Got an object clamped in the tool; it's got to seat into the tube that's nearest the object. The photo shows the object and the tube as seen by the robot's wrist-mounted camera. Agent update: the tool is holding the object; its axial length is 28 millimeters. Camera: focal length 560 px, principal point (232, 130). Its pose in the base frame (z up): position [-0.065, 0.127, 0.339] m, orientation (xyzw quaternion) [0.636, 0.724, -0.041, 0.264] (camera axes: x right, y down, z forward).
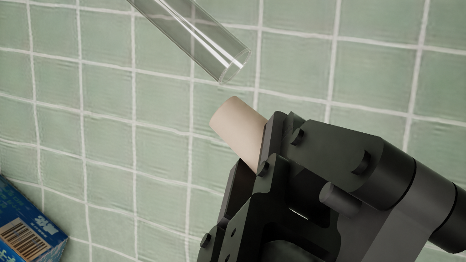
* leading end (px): (222, 110)
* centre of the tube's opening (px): (236, 68)
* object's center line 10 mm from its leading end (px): (241, 127)
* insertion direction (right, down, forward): [-0.73, -0.66, 0.17]
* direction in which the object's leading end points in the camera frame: [-0.73, -0.66, 0.19]
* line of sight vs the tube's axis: 76.1°
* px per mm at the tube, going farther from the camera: 0.6
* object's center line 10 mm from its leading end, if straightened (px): (241, 127)
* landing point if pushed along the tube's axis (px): (201, 92)
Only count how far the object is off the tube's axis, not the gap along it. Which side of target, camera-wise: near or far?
Near.
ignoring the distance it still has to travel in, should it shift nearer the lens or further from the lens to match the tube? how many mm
further from the lens, 16.4 mm
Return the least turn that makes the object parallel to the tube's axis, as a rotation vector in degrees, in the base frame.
[-1, 0, -1]
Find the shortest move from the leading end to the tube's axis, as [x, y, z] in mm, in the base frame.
[-6.0, 4.1, -22.0]
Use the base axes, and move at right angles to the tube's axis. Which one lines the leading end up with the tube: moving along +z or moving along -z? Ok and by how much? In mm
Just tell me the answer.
22.0 mm -z
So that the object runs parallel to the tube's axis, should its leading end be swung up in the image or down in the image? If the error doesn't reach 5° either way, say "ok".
ok
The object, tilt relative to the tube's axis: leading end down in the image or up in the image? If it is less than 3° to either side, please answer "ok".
ok
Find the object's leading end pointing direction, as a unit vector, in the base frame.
[-0.52, -0.85, -0.02]
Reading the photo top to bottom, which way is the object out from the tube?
Toward the bottom
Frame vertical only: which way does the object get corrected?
Toward the top
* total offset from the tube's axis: 23.1 mm
